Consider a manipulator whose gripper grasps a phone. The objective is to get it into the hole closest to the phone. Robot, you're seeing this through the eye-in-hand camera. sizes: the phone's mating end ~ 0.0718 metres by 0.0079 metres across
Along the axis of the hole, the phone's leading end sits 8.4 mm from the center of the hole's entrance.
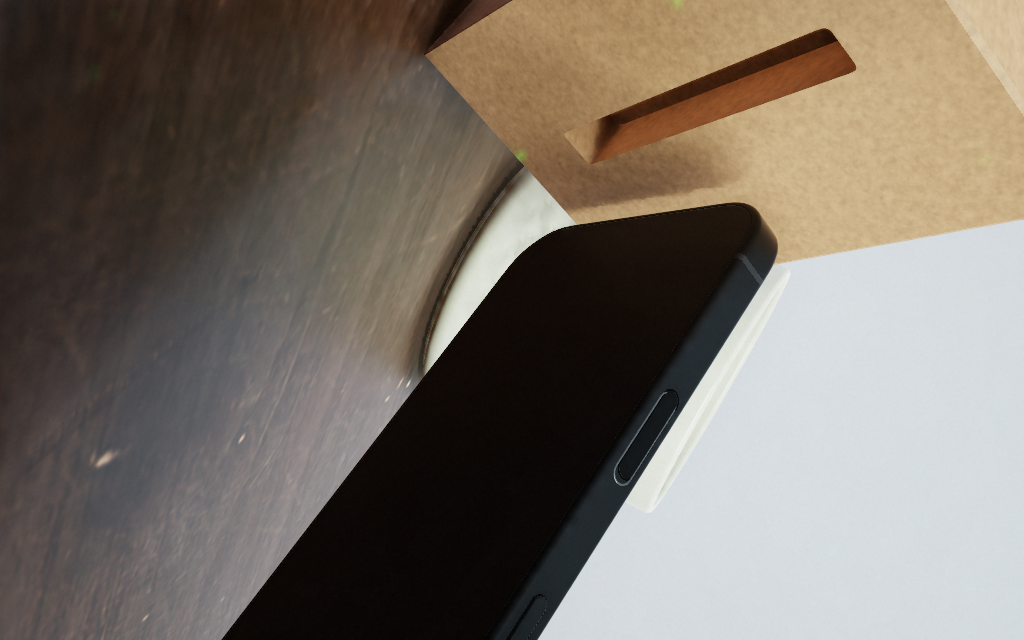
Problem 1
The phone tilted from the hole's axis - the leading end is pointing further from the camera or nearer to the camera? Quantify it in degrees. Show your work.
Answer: If it were straight, the phone would be seen about 57° from end-on
It's seen about 57° from end-on
Its back end leans 57 - 57 = 0°
Final answer: 0°
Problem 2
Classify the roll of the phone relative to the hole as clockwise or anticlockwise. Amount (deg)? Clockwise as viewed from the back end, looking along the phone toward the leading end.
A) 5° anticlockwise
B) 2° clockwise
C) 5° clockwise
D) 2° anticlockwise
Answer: C
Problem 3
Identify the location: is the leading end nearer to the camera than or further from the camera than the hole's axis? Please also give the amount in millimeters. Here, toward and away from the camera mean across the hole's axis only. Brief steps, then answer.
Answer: Leading end at x=653, y=226, hole at x=690, y=106
Gap along the axis ≈ 8.4 mm
Pushed straight in, it lands at x=673, y=197
Its miss has a component of 84.2 px further from the camera
Scale that way ≈ 3.09 px/mm
Offset = 84.2 / 3.09 = 27.2 mm
Final answer: further, 27.2 mm
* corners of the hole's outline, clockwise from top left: x=562, y=133, x=827, y=25, x=859, y=69, x=589, y=165
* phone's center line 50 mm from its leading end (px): x=521, y=413
